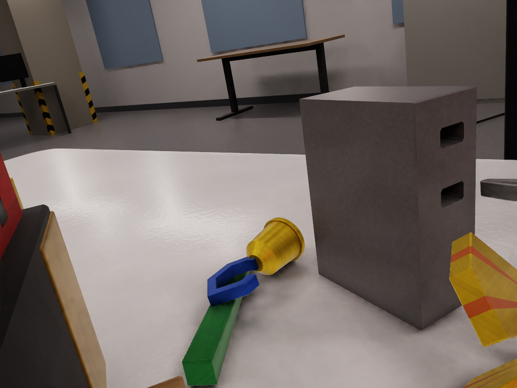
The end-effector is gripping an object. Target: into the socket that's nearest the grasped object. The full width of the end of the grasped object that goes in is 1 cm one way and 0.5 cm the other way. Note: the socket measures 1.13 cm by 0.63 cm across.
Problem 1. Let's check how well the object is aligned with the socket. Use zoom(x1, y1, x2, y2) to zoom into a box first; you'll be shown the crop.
zoom(417, 140, 517, 240)
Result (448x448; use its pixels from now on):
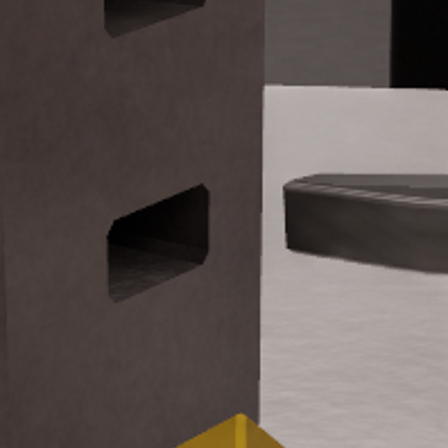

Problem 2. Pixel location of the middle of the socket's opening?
(159, 243)

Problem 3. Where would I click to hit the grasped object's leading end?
(297, 212)

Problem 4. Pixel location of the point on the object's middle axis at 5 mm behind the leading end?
(365, 216)

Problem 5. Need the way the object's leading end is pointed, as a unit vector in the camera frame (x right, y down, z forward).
[-0.44, -0.07, 0.89]

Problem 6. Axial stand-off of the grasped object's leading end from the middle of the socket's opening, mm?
8 mm

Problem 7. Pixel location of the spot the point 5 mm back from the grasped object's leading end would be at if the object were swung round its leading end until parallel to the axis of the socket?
(368, 226)

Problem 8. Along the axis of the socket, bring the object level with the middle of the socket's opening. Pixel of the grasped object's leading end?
(189, 190)

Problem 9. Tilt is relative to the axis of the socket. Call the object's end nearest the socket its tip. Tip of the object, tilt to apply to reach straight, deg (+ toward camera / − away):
6°

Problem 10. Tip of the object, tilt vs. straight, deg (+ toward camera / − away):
-6°

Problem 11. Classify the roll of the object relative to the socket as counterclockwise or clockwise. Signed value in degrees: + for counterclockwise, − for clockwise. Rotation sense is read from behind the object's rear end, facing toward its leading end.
-6

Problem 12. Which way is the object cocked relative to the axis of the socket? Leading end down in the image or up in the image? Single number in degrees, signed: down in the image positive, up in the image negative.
+6

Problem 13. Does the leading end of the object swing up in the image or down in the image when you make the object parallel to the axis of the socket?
up

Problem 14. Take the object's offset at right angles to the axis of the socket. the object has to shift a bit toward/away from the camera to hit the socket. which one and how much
toward, 2 mm

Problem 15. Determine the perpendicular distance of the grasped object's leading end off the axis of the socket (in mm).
4
